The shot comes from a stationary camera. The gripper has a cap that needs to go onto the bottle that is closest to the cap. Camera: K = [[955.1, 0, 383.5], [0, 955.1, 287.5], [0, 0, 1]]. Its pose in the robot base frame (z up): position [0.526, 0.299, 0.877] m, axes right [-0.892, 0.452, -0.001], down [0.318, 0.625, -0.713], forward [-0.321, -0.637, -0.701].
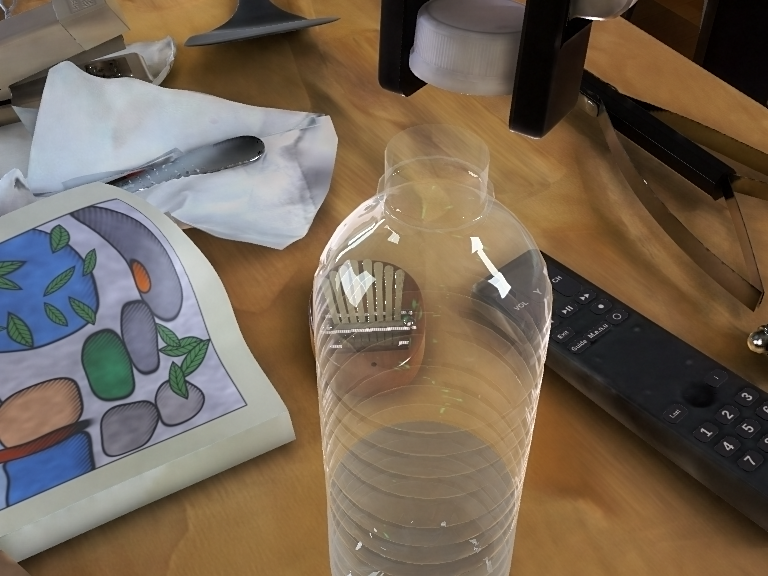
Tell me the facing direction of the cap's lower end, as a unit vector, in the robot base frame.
[0.14, 0.12, -0.98]
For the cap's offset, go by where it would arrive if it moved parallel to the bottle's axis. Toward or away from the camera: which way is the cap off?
Away from the camera
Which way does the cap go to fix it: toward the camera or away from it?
Toward the camera, 3.2 mm.
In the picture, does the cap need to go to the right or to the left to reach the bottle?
It needs to go to the left.
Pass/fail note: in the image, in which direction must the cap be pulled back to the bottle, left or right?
Left
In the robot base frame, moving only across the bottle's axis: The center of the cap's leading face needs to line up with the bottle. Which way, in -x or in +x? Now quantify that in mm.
7.7 mm +x
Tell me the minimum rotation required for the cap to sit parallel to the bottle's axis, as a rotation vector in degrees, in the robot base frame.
[-7, 8, 0]
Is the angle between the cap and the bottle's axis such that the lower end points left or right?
left
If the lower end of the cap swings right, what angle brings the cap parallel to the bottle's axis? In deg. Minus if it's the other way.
3
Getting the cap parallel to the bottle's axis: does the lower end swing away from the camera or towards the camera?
away
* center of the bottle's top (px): [435, 188]
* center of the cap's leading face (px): [475, 69]
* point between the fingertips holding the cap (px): [475, 99]
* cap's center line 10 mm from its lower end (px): [481, 23]
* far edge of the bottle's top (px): [438, 152]
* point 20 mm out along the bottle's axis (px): [439, 115]
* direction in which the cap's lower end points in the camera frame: [-0.07, 0.82, 0.57]
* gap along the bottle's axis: 30.0 mm
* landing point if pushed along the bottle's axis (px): [466, 181]
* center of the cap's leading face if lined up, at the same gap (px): [440, 76]
